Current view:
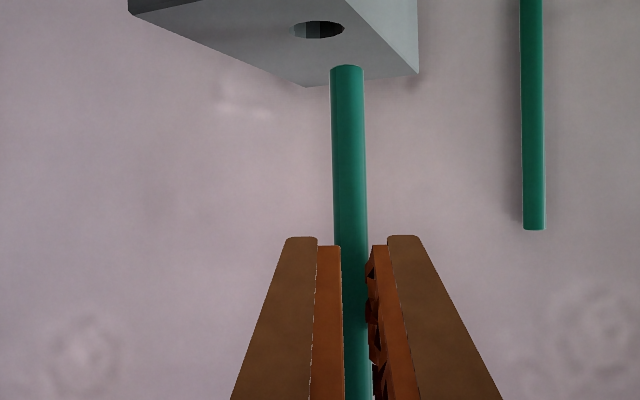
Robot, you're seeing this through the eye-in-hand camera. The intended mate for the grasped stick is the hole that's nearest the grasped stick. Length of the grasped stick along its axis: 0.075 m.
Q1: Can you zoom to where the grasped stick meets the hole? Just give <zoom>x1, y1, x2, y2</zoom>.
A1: <zoom>210, 0, 580, 370</zoom>
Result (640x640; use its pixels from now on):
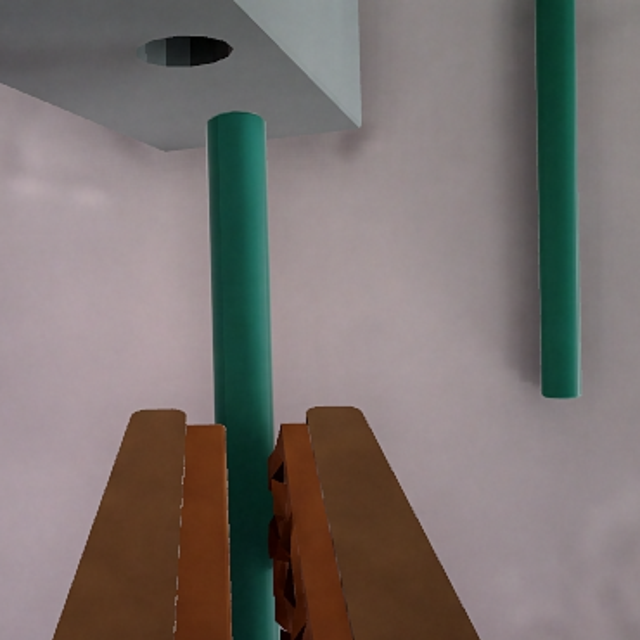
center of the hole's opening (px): (184, 52)
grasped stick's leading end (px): (235, 118)
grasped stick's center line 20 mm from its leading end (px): (241, 357)
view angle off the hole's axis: 73 deg
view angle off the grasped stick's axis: 73 deg
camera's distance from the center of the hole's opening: 7.8 cm
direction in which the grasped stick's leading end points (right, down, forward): [-0.03, -1.00, 0.03]

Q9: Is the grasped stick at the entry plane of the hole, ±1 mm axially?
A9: no
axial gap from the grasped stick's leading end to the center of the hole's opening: 0.0069 m
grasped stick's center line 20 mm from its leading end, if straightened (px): (243, 357)
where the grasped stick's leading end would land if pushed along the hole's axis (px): (232, 36)

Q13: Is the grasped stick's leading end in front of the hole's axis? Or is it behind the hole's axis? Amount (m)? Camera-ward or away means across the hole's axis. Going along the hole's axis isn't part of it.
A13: in front, 0.0037 m

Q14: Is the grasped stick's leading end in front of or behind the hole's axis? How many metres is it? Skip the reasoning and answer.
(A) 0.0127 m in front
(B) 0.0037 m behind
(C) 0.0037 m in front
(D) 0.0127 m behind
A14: C

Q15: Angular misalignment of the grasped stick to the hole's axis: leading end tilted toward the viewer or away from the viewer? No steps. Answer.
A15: away

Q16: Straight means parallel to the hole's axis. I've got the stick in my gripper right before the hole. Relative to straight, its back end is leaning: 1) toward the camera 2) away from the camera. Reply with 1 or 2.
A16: 1

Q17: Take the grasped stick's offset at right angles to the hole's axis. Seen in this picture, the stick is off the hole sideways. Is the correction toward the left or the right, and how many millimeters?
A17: Toward the left, 4.2 mm

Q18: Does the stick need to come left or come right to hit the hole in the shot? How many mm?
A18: Left, 4.2 mm

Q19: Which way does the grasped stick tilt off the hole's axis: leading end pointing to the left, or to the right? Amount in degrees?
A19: 0 deg
